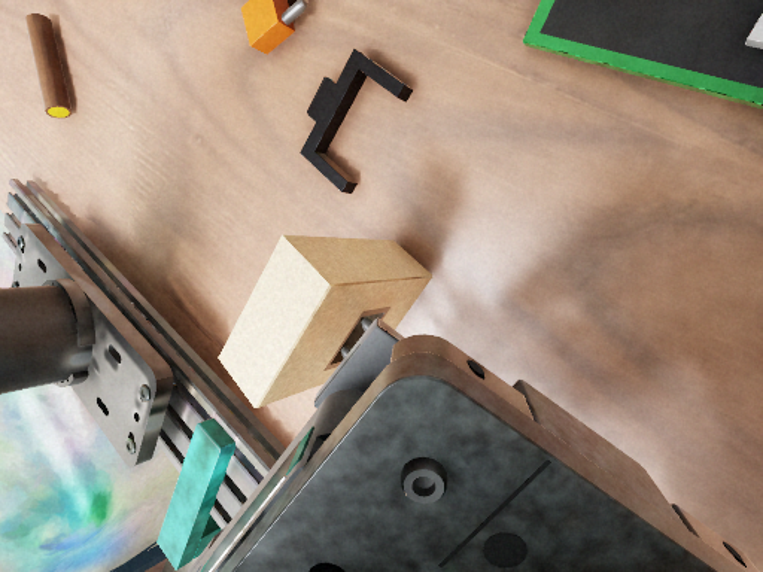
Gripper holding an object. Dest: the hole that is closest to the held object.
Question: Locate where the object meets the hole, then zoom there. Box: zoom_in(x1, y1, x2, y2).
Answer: zoom_in(280, 230, 430, 380)
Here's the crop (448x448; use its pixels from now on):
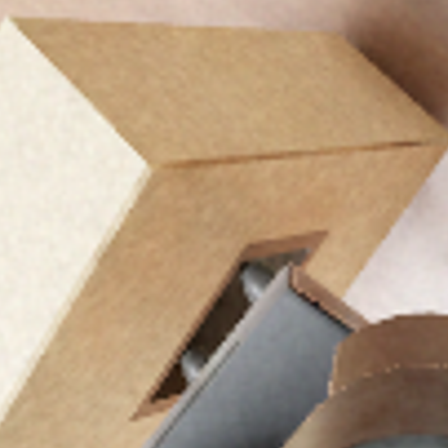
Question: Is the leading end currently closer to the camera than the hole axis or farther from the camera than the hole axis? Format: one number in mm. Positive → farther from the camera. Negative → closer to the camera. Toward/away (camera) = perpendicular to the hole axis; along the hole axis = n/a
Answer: -9.3
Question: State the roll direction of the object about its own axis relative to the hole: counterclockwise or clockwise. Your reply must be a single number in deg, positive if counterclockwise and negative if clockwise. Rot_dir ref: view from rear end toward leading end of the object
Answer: -6
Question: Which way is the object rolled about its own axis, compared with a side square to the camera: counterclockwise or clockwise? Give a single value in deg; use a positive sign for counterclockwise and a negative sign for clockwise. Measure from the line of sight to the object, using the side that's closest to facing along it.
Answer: 26
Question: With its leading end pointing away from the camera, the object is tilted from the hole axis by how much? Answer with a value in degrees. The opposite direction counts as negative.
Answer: 2
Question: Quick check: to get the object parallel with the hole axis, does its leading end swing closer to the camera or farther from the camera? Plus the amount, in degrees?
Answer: 2° closer
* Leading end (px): [219, 313]
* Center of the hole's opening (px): [231, 324]
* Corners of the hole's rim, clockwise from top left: [243, 260], [313, 246], [220, 381], [147, 404]
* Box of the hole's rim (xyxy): [147, 246, 313, 404]
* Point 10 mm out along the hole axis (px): [279, 376]
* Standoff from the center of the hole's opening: 1.3 mm
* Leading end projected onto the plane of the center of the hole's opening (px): [213, 306]
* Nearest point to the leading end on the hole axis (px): [237, 331]
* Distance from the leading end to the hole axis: 9.3 mm
